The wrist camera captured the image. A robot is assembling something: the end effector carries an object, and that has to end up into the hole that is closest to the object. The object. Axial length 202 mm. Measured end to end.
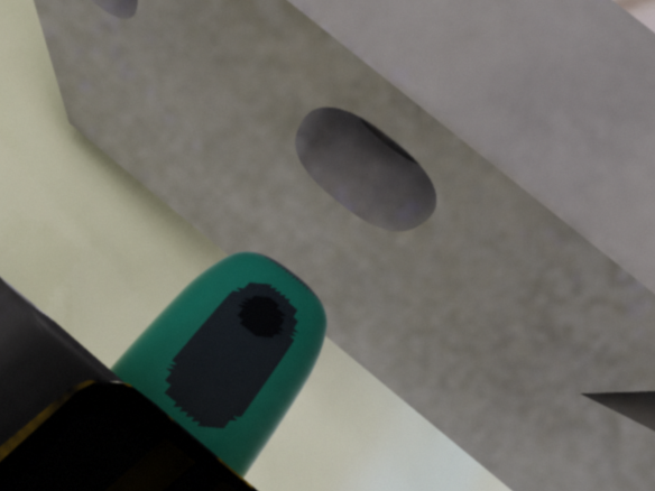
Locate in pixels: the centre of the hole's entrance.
[360, 173]

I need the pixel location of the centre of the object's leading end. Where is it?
[288, 278]

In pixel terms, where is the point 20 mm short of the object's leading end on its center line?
[224, 359]

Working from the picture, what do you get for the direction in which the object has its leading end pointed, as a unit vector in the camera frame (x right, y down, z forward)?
[0.61, -0.74, 0.27]

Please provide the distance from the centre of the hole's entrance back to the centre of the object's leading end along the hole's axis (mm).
26.2 mm

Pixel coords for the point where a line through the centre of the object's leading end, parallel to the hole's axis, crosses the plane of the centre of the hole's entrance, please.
[364, 185]

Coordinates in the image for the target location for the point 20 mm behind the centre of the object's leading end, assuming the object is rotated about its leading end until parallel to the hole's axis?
[222, 358]

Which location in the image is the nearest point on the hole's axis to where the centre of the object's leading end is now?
[282, 268]

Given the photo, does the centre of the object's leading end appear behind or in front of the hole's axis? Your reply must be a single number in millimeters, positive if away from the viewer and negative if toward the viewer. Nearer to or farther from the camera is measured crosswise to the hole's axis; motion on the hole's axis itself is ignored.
2.3

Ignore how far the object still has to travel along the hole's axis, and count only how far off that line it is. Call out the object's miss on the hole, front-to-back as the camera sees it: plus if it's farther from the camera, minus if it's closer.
+2.3 mm

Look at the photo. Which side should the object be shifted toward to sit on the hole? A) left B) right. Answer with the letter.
A

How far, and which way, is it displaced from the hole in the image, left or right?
2.0 mm right

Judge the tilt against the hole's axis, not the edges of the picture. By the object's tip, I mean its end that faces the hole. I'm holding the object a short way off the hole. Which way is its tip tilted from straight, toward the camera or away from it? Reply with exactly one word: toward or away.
away
